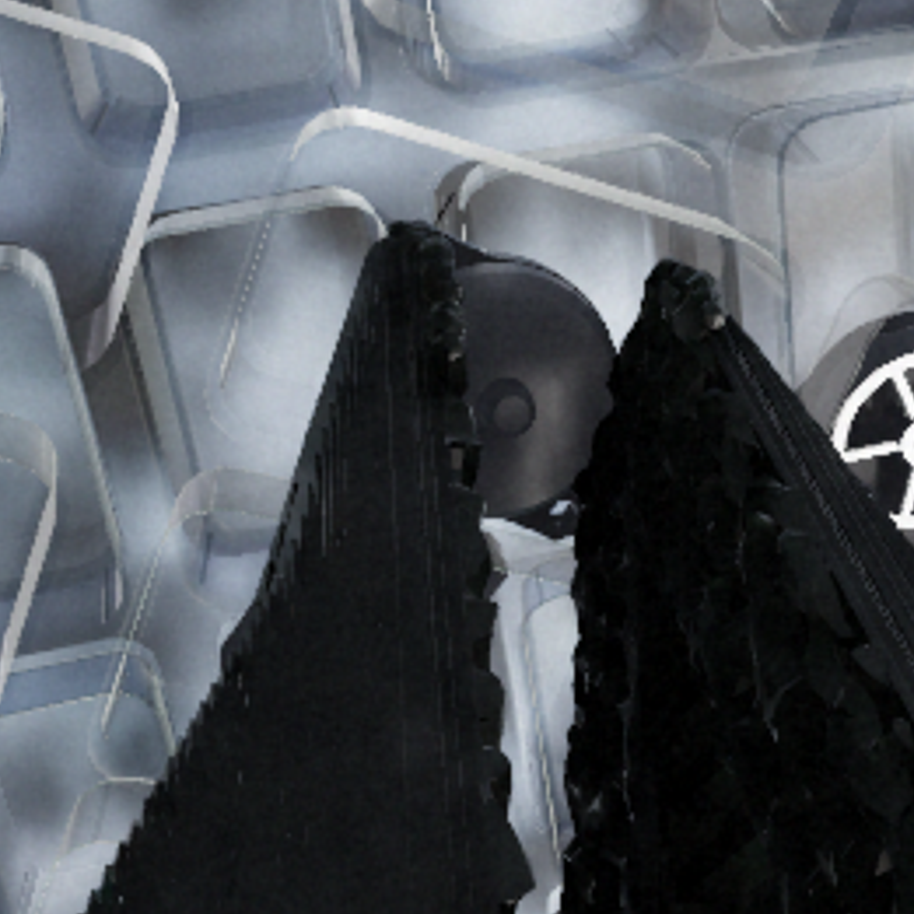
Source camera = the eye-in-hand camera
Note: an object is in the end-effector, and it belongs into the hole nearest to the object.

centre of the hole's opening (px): [513, 343]
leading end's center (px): [485, 377]
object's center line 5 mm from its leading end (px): [499, 397]
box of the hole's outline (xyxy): [198, 107, 815, 543]
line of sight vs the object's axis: 20°
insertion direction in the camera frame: [-0.17, -0.33, 0.93]
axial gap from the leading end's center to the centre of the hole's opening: 5 mm
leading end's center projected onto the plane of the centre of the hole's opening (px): [476, 351]
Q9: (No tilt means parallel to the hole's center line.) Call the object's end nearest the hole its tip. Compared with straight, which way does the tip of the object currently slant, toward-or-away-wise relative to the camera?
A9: Away from the camera
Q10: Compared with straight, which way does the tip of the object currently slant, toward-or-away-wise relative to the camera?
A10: Away from the camera
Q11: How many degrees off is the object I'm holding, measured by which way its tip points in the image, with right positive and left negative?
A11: -6°
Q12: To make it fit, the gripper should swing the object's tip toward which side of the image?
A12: Right
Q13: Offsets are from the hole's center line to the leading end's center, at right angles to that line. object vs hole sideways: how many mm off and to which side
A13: 3 mm, left
